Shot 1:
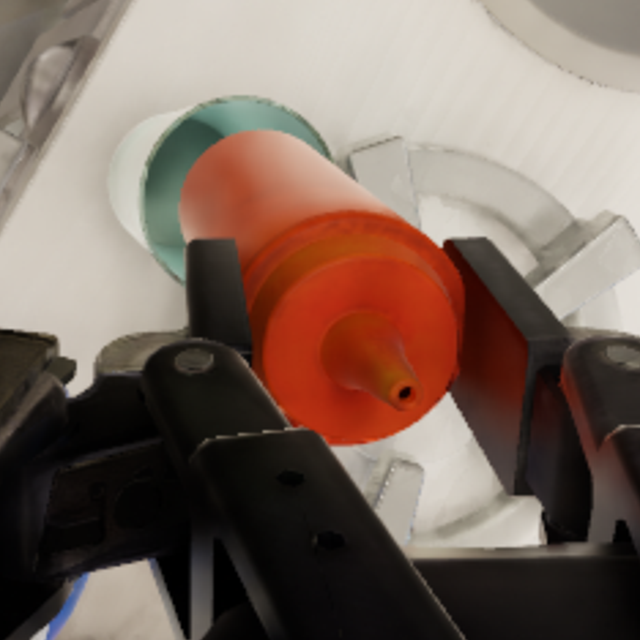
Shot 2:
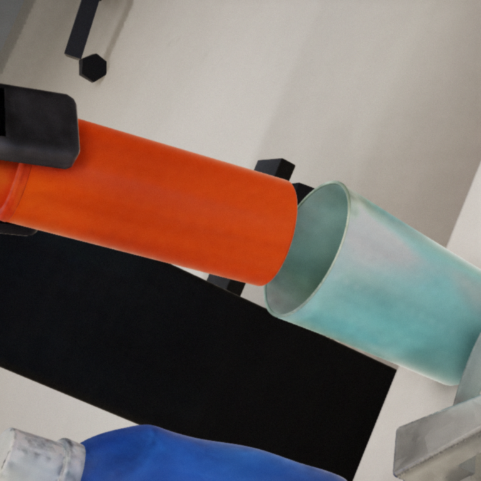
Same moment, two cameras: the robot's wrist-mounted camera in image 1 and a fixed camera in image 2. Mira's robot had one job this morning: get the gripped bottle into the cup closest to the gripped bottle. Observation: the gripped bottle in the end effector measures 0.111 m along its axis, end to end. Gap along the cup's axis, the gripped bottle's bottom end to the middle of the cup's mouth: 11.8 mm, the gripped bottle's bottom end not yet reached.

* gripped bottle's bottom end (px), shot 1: [257, 207]
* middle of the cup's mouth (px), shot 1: [241, 200]
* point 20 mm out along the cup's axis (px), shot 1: [268, 208]
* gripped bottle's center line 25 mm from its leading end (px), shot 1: [277, 234]
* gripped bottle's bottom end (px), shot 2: [274, 233]
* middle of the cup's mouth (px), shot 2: [305, 248]
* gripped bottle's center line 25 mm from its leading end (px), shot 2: [200, 213]
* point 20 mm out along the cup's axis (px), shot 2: [252, 221]
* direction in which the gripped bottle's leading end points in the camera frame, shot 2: [0.91, 0.25, 0.34]
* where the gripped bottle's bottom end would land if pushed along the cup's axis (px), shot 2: [305, 249]
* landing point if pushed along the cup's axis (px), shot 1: [242, 202]
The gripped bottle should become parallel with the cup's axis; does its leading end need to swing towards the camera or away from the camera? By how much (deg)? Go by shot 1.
5° towards
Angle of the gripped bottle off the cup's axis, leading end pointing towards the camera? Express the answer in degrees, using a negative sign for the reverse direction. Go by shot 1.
-5
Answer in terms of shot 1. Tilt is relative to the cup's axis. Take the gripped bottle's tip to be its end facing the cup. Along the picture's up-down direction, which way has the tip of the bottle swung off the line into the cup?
Upward
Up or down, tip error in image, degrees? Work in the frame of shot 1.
Up 9°
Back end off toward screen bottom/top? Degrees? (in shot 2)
Toward screen bottom, 10°
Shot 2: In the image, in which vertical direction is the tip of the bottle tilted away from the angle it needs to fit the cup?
Up
